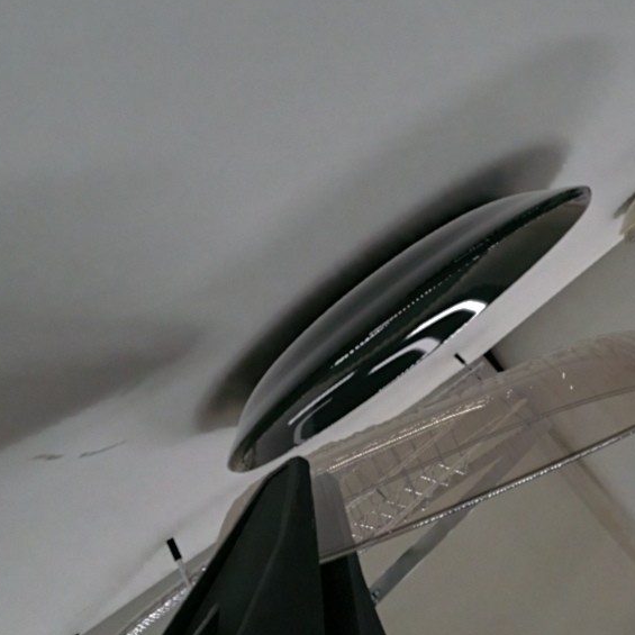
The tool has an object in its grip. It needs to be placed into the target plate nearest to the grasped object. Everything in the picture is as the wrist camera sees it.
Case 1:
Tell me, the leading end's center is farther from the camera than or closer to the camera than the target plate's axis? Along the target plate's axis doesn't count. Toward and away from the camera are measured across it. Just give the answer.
closer
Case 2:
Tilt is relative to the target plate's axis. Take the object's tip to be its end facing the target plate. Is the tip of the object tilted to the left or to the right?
The tip is tilted to the right.
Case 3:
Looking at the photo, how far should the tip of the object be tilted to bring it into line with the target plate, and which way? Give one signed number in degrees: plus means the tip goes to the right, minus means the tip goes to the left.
-15°
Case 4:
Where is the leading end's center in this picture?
[427, 403]
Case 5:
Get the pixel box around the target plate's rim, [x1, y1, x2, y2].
[240, 198, 585, 466]
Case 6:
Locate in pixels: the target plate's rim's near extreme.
[401, 309]
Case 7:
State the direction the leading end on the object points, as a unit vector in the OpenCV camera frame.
[-0.38, -0.91, 0.14]
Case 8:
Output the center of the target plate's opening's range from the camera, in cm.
24.4 cm
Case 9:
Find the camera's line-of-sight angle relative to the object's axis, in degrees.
89
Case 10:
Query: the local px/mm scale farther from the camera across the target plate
0.3
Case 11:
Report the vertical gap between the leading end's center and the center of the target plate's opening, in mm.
21.1
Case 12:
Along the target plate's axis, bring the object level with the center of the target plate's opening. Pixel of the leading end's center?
[386, 349]
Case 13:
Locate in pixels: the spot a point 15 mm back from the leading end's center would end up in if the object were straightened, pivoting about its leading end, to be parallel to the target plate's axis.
[457, 443]
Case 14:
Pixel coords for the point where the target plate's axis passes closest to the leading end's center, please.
[453, 387]
